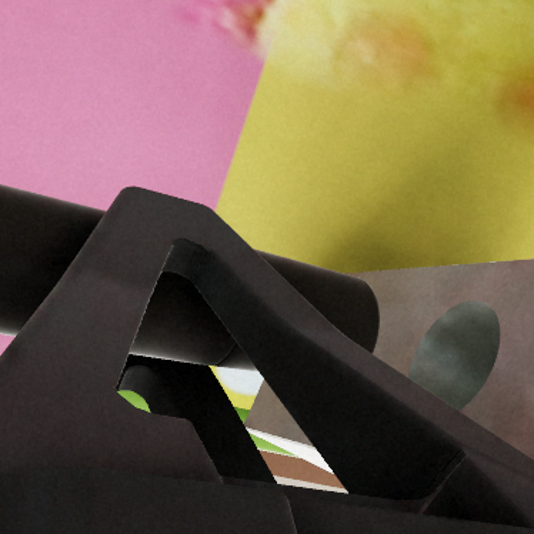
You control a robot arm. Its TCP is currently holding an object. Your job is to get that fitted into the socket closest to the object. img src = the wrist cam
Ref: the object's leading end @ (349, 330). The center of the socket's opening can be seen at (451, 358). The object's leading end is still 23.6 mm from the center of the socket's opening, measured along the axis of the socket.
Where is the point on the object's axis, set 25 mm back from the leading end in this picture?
(217, 303)
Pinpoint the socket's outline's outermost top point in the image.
(483, 302)
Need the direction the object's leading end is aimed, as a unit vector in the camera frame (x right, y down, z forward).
[0.87, 0.22, 0.44]
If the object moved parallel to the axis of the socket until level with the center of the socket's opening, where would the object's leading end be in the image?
(452, 388)
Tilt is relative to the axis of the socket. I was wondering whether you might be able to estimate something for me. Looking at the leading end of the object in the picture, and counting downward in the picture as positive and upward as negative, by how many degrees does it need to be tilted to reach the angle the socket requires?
+15°
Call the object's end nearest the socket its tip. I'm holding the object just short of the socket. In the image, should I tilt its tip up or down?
Down
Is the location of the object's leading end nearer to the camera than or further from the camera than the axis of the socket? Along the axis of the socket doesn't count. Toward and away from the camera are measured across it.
Nearer
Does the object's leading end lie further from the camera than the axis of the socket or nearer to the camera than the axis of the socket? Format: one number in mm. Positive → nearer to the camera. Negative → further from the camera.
5
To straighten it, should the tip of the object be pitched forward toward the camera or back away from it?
The tip should be pitched forward toward the camera.
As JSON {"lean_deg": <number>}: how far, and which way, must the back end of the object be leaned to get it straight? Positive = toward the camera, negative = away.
{"lean_deg": -7}
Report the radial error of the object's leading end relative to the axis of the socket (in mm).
7
